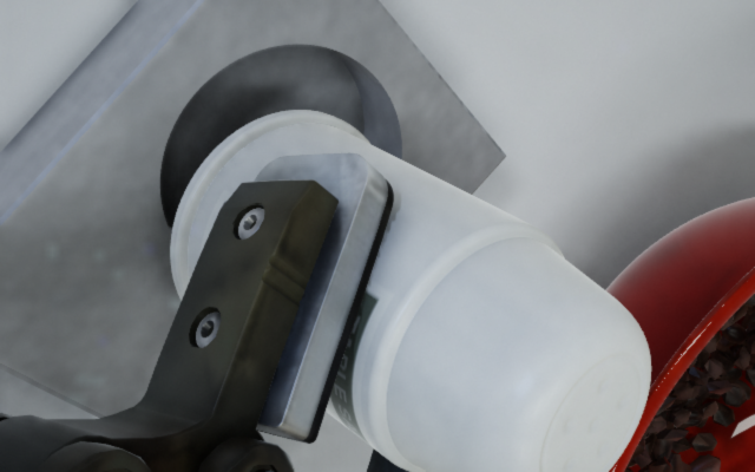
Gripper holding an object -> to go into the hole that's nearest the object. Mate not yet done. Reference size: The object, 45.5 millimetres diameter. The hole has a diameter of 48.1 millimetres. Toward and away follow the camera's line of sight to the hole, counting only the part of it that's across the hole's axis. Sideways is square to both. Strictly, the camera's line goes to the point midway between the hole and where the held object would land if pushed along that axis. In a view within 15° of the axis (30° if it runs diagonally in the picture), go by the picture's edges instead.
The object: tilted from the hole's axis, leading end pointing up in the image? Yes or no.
No
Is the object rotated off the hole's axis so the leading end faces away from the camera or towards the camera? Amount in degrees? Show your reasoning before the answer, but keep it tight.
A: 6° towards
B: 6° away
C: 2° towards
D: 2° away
If it were straight, the object would be seen about 33° from end-on
It's seen about 39° from end-on
Its tail end leans 39 - 33 = 6° away from the camera, so its leading end points towards the camera
Final answer: A
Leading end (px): (283, 230)
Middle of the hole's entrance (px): (289, 173)
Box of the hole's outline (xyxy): [160, 44, 401, 288]
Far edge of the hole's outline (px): (360, 247)
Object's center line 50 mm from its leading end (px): (472, 349)
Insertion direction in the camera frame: [-0.46, -0.41, 0.78]
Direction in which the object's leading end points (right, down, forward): [-0.61, -0.34, 0.71]
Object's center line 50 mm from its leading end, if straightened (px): (421, 378)
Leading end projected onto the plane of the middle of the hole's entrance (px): (273, 219)
